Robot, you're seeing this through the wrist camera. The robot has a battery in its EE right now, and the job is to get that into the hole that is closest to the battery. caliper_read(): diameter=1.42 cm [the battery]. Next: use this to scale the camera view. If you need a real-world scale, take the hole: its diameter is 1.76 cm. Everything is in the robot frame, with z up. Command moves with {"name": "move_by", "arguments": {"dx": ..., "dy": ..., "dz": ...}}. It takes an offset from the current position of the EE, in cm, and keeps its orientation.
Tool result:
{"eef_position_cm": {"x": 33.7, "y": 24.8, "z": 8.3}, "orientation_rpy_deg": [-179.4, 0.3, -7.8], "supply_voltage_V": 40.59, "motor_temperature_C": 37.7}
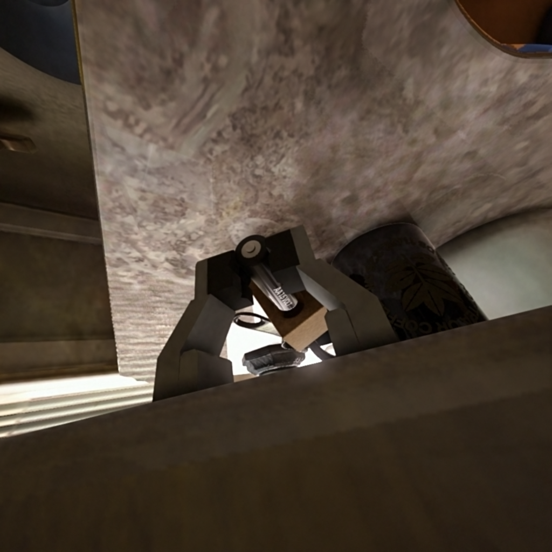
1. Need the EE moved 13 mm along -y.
{"name": "move_by", "arguments": {"dx": 0.0, "dy": -1.3, "dz": 0.0}}
